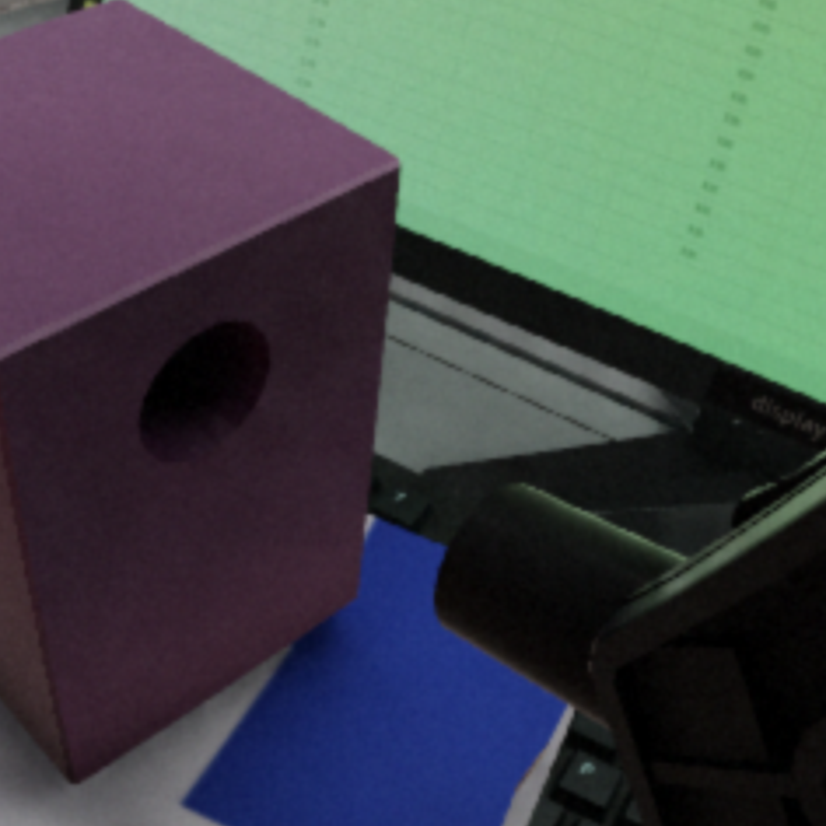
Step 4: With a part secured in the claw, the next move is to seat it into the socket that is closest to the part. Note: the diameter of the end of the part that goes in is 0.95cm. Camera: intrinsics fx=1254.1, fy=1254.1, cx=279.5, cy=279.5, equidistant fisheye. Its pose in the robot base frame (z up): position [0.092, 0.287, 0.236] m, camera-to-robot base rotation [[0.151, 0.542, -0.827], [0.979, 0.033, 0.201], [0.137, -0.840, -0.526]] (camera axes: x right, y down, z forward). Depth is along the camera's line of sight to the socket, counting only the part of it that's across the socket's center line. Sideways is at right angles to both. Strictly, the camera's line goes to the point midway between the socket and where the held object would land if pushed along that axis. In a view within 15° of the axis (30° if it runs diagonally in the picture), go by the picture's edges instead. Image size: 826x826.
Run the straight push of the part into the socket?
No. Swing the part's back end 8 degrees down in the image and 9 degrees away from the camera, pivoting on its leading end. Shift the part 3.0 mm down in the image and 3.0 mm away from the camera. Then push it straight in.

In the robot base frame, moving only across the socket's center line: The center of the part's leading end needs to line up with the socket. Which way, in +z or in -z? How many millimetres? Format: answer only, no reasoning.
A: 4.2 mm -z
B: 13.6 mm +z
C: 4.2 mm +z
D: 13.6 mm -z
A

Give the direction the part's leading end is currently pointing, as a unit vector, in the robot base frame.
[-0.82, -0.53, -0.21]

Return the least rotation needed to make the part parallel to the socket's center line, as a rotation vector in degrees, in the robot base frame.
[-6, 10, 0]
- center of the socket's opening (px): (206,393)
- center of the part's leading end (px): (489,558)
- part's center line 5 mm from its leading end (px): (561,597)
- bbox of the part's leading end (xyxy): [433, 483, 539, 631]
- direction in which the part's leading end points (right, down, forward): [-0.67, -0.29, 0.68]
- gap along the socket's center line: 23.6 mm
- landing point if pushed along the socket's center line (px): (215,340)
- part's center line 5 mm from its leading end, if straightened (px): (557,612)
